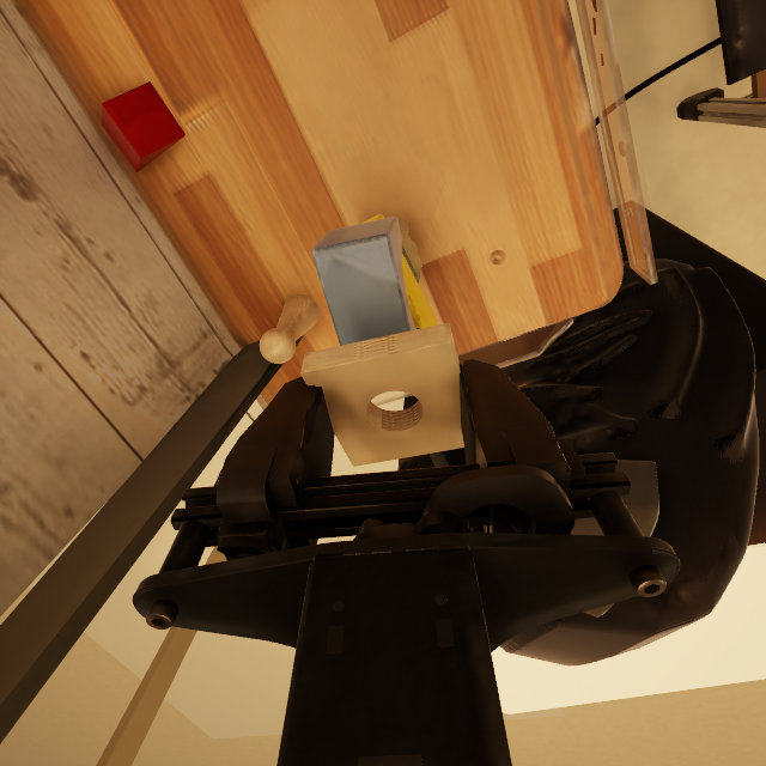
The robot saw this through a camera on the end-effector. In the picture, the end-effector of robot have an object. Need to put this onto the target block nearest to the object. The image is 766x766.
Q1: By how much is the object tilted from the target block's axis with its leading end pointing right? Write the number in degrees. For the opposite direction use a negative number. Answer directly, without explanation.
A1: -9
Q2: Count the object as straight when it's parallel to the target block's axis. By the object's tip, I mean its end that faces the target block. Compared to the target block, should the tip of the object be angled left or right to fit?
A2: Right.
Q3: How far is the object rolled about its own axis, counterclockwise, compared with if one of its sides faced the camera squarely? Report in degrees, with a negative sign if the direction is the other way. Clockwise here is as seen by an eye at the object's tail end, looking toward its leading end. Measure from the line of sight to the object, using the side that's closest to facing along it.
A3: 15
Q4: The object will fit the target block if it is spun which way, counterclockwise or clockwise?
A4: clockwise
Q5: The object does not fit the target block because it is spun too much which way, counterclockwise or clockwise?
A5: counterclockwise
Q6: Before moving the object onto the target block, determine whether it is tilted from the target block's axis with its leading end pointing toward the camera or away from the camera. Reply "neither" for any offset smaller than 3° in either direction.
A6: Toward
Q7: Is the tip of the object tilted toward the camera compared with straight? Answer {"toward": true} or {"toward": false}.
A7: {"toward": true}
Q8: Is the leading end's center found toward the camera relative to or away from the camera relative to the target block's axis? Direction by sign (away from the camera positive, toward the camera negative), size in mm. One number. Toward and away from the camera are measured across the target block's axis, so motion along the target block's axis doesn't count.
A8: 2.2
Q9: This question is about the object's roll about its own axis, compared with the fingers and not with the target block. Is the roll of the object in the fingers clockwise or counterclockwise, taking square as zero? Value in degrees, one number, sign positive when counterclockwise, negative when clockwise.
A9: 10
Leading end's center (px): (395, 390)
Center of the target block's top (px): (369, 319)
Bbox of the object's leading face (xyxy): [304, 317, 475, 448]
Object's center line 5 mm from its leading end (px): (395, 401)
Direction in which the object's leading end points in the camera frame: [0.00, -0.66, 0.75]
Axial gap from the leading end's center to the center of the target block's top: 39.3 mm
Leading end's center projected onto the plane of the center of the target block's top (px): (406, 336)
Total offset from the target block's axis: 15.6 mm
